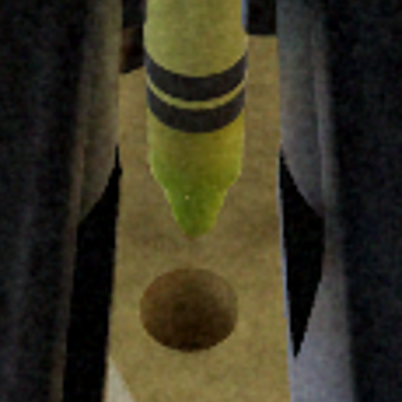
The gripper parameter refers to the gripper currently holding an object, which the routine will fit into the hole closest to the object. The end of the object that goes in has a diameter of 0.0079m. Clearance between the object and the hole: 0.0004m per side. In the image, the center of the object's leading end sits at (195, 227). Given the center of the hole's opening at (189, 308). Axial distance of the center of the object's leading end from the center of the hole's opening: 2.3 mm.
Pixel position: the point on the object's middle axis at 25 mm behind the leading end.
(196, 30)
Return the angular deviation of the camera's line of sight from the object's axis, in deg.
37.3 degrees
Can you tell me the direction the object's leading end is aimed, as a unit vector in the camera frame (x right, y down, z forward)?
[0.00, 0.71, 0.70]
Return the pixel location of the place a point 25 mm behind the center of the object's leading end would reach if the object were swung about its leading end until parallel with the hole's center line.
(196, 28)
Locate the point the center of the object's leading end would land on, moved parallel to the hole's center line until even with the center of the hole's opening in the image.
(195, 243)
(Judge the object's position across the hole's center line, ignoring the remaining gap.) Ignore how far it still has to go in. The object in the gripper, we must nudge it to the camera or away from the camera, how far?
To the camera, 7 mm.
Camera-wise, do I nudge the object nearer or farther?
nearer
